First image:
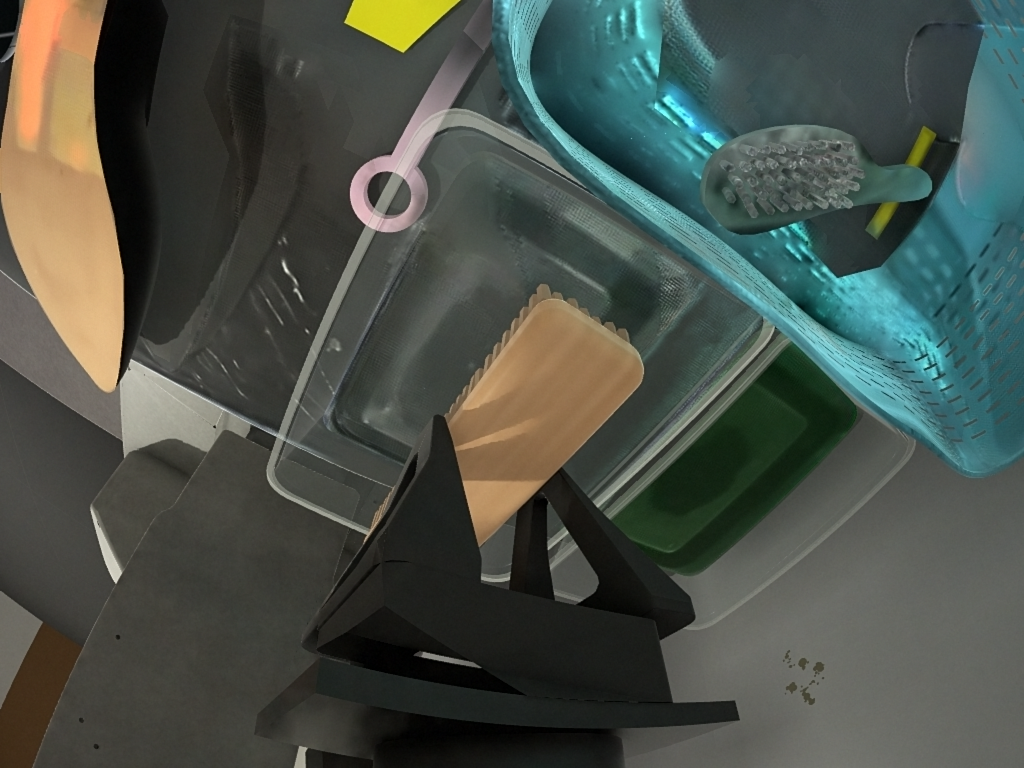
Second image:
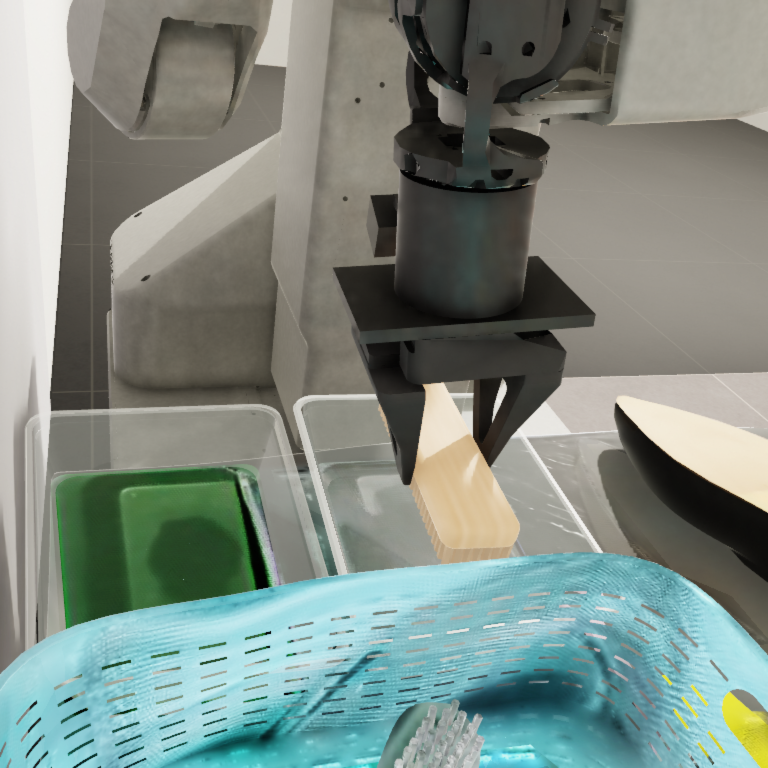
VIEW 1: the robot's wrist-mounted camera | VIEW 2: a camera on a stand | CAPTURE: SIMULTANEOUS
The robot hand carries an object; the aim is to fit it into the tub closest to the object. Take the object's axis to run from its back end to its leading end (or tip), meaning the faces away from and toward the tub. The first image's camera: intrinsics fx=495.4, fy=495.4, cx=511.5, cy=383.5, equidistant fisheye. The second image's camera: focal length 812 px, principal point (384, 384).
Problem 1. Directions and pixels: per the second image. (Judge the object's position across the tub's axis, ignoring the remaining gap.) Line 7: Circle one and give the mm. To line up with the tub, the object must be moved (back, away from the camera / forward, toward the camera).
Forward, toward the camera, 4.0 mm
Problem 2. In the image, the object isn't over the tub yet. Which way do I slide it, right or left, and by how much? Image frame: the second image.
Right, 5.9 mm
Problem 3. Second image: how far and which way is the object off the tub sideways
5.9 mm left
